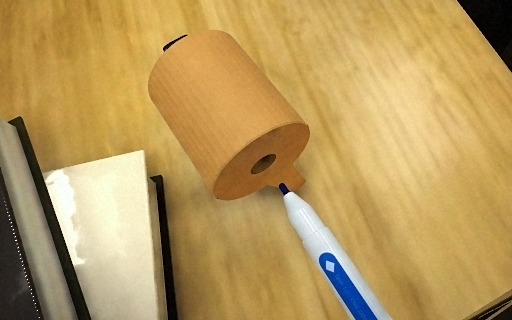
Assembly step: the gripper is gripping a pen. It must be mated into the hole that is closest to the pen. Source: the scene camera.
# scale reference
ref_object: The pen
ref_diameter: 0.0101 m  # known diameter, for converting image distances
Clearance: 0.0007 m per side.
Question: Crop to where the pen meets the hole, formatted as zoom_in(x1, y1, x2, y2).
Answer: zoom_in(220, 100, 380, 260)
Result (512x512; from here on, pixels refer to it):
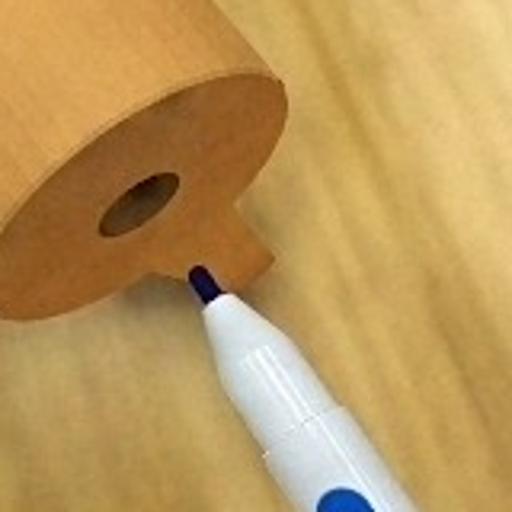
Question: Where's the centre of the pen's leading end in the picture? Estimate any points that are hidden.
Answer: [193, 268]
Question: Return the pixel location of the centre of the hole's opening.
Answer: [139, 205]
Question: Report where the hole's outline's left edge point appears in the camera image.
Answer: [99, 234]
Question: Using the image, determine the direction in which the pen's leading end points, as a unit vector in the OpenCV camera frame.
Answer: [-0.49, -0.75, 0.44]
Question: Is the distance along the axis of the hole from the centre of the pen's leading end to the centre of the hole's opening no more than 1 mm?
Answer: No
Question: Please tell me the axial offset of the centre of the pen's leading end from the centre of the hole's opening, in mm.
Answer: 11.7 mm
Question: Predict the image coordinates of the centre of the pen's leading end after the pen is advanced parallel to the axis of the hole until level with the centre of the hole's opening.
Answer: [135, 191]
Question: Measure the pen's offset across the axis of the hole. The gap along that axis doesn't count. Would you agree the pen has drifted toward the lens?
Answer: Yes
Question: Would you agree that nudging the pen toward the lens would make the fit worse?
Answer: Yes
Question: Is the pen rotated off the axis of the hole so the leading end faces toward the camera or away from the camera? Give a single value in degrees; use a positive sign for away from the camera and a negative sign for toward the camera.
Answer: +3
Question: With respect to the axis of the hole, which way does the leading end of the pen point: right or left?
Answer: Right
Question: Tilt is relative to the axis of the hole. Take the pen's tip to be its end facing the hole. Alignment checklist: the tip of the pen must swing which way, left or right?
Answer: left
